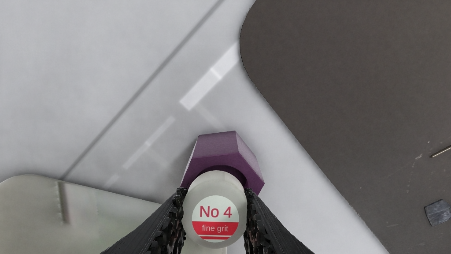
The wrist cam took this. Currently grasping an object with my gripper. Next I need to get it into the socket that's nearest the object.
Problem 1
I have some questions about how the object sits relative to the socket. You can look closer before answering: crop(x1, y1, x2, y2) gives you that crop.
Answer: crop(180, 124, 310, 254)
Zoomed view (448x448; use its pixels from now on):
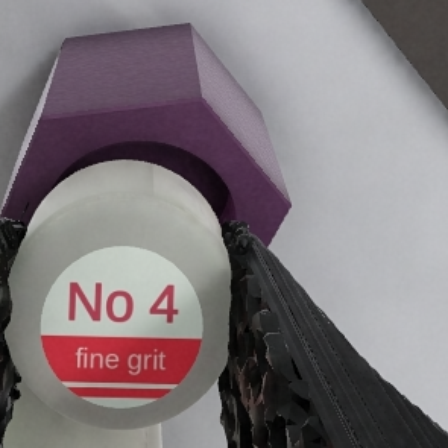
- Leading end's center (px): [124, 261]
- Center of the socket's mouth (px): [140, 225]
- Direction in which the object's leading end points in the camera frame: [-0.02, -0.01, 1.00]
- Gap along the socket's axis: 12.1 mm
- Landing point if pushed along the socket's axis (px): [126, 211]
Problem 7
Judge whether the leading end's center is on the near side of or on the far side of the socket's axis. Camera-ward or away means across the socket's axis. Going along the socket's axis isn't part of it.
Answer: Near side
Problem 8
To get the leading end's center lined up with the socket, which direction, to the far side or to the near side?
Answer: Far side
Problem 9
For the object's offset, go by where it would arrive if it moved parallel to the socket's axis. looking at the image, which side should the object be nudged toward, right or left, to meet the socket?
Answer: right
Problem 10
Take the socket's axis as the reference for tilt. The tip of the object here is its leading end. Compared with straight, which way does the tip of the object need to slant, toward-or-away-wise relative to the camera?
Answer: Toward the camera
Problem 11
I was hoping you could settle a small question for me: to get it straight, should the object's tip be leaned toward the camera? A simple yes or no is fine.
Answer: Yes
